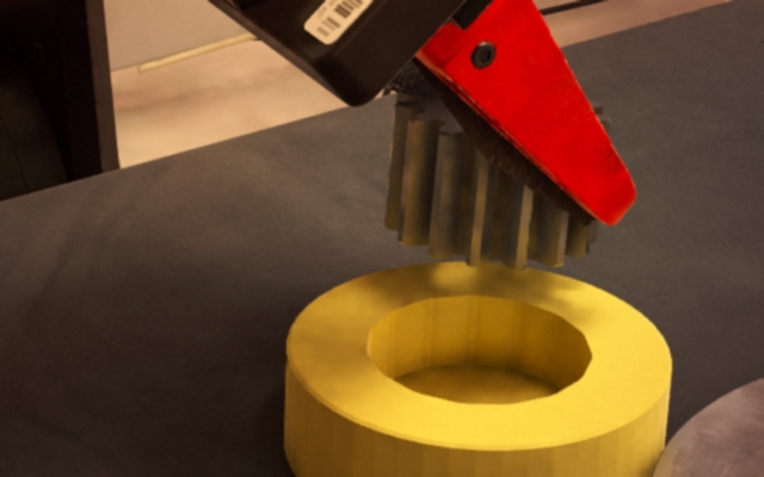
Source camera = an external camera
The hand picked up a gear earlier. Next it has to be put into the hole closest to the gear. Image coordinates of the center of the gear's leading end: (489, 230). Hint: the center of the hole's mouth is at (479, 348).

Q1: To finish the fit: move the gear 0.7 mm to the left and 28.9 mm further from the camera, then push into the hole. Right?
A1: Not yet. That move goes the wrong way. Tilt the gear's upper end 2° to the left and 5° nearer to the camera, pivoting on its lower end. Shift the gear 0.7 mm to the left and 28.9 mm nearer to the camera. Then guide it straight in.
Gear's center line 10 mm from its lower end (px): (494, 183)
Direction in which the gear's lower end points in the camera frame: [-0.08, 0.93, 0.36]
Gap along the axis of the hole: 10.9 mm
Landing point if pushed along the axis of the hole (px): (486, 279)
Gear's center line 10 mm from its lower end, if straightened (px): (492, 185)
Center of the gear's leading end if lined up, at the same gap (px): (482, 297)
